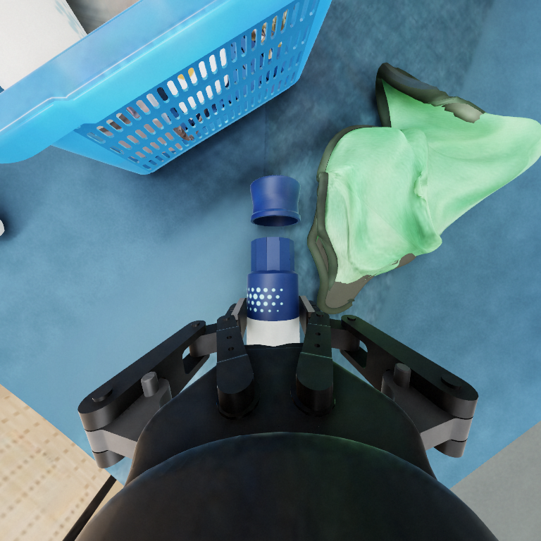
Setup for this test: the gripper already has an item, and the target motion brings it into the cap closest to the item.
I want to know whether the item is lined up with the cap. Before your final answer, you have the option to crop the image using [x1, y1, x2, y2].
[190, 180, 390, 380]
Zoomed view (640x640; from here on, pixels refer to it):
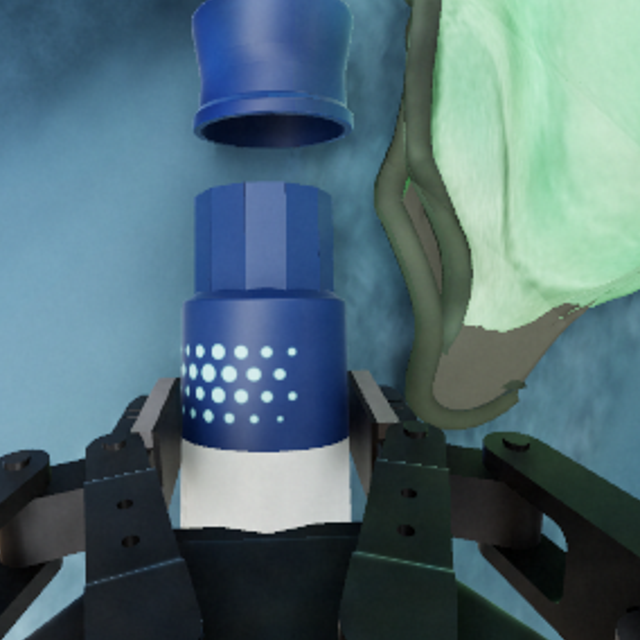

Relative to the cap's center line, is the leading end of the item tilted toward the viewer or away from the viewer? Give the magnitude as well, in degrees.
8° away

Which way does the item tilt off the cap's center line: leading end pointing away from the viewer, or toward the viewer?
Away

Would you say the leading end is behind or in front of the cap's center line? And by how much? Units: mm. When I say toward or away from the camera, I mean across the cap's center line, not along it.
Can't tell exactly from this view: somewhere between 7.0 mm in front and 5.0 mm behind. I'd look again from closer, or from another side.

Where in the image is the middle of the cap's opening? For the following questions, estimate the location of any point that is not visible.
(272, 133)

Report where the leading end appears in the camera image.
(262, 200)

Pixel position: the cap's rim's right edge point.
(344, 132)

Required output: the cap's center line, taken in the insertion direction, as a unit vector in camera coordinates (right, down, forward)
[-0.01, -1.00, -0.07]

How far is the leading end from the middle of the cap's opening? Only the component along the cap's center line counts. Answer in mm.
20.0 mm

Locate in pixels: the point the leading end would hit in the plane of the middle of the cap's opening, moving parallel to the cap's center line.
(262, 133)
